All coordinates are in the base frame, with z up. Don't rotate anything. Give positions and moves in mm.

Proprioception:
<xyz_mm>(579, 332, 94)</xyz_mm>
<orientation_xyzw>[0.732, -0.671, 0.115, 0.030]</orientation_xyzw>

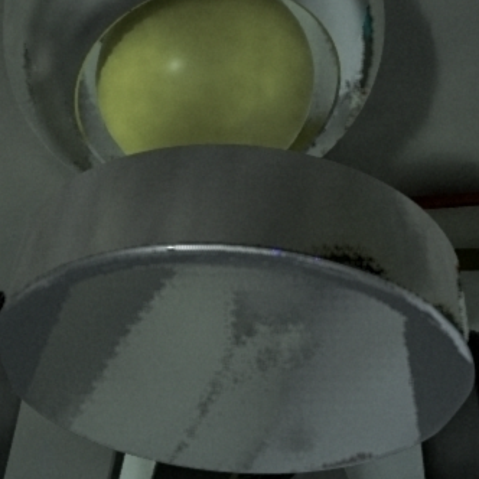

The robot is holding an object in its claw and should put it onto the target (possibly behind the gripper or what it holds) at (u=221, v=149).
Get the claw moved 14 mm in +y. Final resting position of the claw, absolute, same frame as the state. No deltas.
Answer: (579, 346, 94)
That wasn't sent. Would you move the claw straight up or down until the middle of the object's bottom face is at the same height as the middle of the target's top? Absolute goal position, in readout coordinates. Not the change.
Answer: (579, 332, 60)
